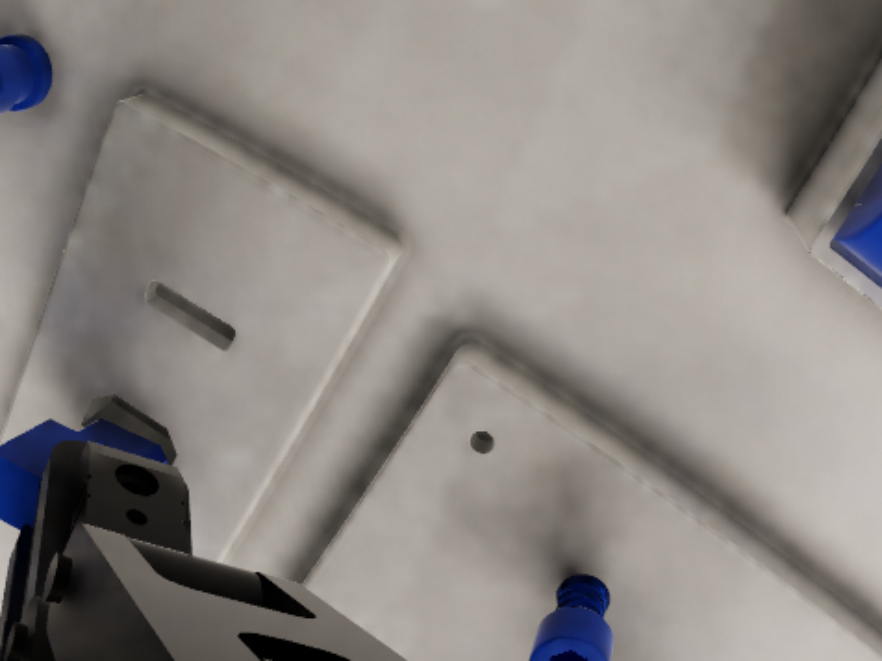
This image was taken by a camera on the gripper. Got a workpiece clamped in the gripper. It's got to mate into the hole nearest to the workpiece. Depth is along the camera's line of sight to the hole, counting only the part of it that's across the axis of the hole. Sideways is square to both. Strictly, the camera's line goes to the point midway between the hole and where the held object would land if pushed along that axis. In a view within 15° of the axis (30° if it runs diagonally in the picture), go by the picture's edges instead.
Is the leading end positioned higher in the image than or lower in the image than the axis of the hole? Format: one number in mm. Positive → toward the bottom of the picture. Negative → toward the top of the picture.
1.8

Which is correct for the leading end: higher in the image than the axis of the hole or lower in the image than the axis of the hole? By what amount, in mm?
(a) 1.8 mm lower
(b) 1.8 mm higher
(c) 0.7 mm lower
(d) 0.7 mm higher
a

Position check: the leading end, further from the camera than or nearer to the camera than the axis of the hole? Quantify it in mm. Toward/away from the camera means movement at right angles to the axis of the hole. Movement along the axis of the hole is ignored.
2.1 mm further

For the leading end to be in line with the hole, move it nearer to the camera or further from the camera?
nearer
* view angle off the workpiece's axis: 40°
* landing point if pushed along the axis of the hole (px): (130, 446)

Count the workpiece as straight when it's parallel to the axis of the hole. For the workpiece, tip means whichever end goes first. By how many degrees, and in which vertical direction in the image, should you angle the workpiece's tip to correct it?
7° up

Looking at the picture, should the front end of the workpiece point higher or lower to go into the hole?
higher
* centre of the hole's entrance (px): (130, 433)
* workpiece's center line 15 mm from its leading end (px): (78, 480)
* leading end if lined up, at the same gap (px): (126, 436)
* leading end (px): (127, 449)
